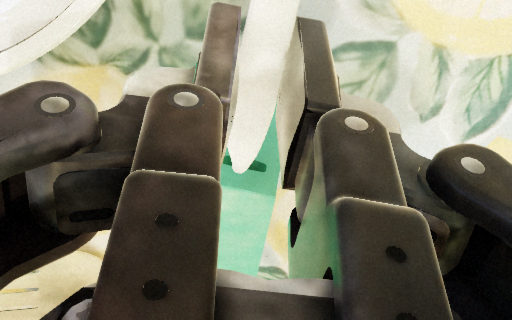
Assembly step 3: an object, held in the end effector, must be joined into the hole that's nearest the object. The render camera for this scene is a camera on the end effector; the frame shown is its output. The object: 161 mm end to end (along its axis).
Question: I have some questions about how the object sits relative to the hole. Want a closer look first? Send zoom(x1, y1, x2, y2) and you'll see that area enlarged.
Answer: zoom(130, 50, 370, 290)
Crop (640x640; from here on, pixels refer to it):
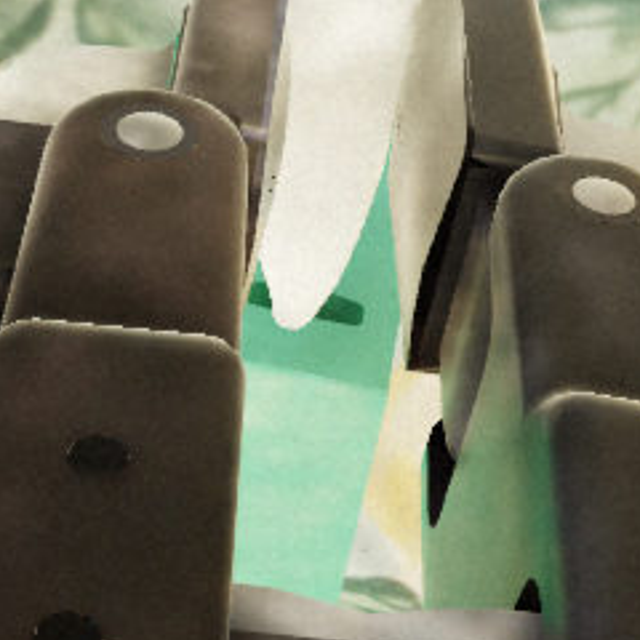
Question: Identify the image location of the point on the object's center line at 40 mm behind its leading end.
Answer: [347, 19]
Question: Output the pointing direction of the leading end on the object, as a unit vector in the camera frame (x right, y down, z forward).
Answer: [-0.15, 0.68, 0.72]
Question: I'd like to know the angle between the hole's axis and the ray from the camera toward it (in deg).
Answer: 51 degrees
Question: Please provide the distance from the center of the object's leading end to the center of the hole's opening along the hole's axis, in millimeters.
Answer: 7 mm
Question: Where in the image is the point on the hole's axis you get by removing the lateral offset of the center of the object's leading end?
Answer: [313, 251]
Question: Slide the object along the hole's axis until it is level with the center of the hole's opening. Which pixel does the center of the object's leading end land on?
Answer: [282, 369]
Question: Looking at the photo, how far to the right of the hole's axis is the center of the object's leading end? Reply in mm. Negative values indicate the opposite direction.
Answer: -1
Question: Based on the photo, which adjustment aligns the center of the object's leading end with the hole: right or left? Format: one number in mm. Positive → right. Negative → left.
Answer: 1
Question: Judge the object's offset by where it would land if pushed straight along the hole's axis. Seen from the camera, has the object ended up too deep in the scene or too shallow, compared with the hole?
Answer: Too shallow
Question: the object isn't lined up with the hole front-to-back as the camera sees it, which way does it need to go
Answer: back, away from the camera
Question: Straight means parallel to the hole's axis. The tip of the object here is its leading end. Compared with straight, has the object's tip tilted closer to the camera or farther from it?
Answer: Farther from the camera.
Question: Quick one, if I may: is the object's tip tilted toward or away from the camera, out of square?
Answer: Away
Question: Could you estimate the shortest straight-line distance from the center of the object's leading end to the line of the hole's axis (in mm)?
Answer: 13 mm
